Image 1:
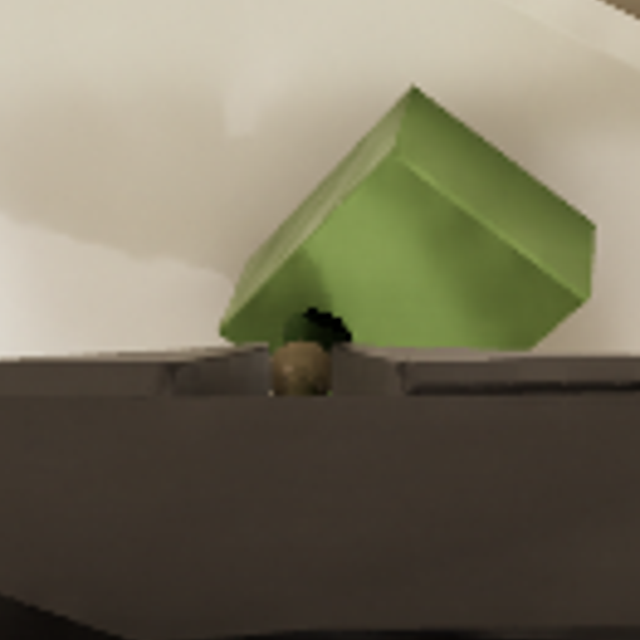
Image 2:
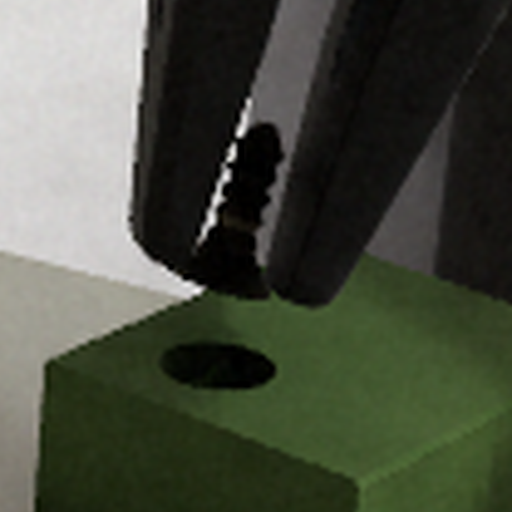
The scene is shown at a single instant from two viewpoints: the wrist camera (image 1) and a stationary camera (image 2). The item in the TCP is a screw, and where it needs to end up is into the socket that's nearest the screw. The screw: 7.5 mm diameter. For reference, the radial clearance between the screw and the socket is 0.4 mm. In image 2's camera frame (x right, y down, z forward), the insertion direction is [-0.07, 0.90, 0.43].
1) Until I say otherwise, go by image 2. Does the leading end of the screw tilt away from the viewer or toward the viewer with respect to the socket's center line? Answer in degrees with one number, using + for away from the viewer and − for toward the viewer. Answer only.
-15
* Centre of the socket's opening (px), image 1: (317, 339)
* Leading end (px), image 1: (301, 371)
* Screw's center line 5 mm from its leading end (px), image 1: (301, 393)
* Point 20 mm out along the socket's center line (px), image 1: (276, 465)
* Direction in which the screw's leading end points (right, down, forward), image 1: [0.01, -0.17, 0.99]
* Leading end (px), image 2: (216, 286)
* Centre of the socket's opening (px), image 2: (217, 365)
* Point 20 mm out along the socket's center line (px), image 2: (241, 99)
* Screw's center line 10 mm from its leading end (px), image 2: (259, 150)
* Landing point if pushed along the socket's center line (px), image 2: (209, 364)
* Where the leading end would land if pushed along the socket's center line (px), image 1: (312, 337)
